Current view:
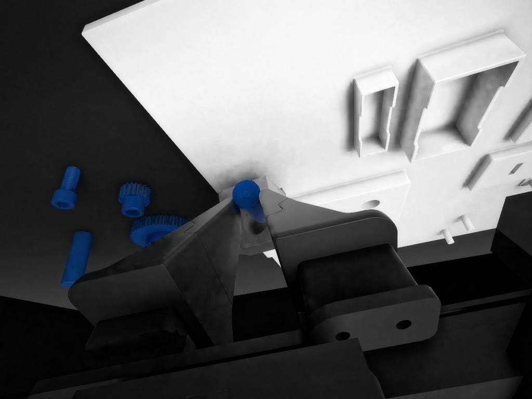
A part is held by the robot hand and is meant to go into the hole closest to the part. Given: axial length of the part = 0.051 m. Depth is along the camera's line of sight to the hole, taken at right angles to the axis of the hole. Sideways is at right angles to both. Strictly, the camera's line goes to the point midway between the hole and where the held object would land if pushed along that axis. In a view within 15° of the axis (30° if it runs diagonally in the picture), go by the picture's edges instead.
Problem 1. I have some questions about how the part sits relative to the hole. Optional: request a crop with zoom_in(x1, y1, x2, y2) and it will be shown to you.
zoom_in(200, 170, 300, 270)
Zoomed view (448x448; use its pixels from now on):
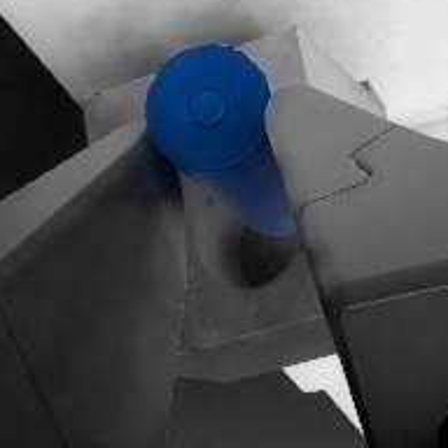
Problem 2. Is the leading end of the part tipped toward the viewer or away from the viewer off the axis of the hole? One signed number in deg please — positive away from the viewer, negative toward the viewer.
+11
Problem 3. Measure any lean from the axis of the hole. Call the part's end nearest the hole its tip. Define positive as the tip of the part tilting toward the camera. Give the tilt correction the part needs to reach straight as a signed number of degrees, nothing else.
11
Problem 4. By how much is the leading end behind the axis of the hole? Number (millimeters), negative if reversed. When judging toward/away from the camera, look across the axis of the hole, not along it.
-2.2
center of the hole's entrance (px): (246,230)
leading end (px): (277,189)
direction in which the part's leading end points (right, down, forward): [0.14, 0.23, 0.96]
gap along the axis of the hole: 1.6 mm
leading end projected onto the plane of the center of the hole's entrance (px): (281,191)
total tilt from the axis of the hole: 12 degrees
